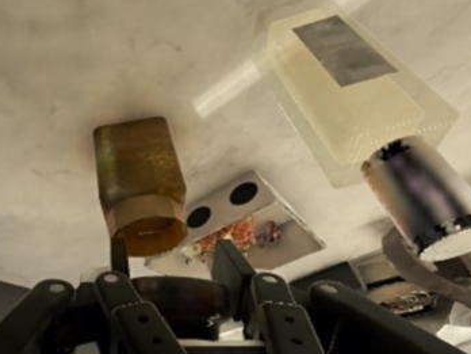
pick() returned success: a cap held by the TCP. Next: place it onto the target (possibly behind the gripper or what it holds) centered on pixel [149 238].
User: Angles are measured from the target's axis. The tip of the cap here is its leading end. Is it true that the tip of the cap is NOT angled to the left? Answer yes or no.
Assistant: yes

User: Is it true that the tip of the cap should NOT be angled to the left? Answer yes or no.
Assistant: no

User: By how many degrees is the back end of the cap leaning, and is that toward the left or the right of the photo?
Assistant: 14.1°, toward the left.

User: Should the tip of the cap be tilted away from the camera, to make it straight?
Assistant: Yes

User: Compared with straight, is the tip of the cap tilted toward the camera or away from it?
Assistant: The tip is tilted 12.0° toward the camera.

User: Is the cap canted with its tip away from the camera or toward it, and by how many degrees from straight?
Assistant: Tip toward the camera, 12.0°

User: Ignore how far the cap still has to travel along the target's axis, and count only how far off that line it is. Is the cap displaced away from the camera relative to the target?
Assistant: No

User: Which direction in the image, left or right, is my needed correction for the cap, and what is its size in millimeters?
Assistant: Left, 6 mm

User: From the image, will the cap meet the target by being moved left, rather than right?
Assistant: Yes
